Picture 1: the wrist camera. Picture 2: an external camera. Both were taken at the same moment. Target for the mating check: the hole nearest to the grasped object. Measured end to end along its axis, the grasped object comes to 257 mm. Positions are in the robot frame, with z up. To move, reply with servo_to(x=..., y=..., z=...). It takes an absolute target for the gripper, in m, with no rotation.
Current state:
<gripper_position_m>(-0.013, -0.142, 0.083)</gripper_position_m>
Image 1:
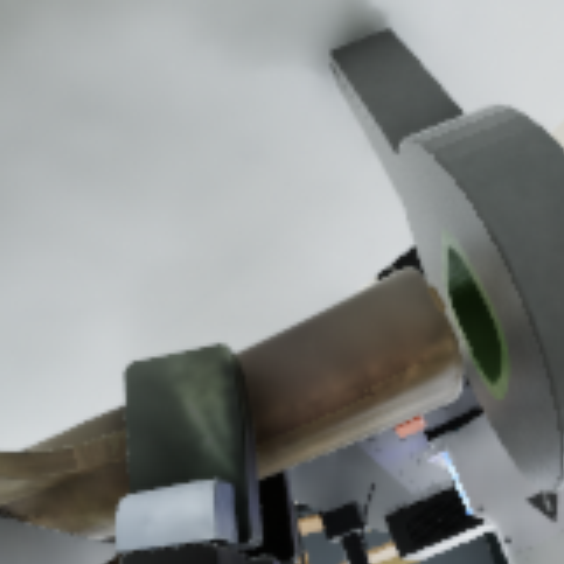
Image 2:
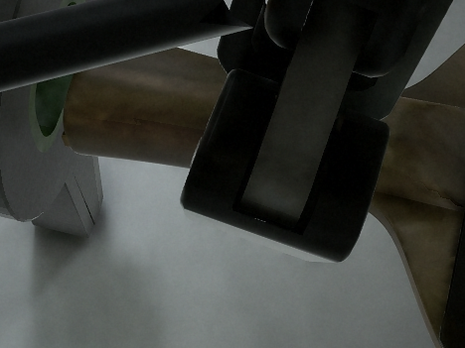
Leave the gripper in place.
servo_to(x=-0.013, y=-0.142, z=0.083)
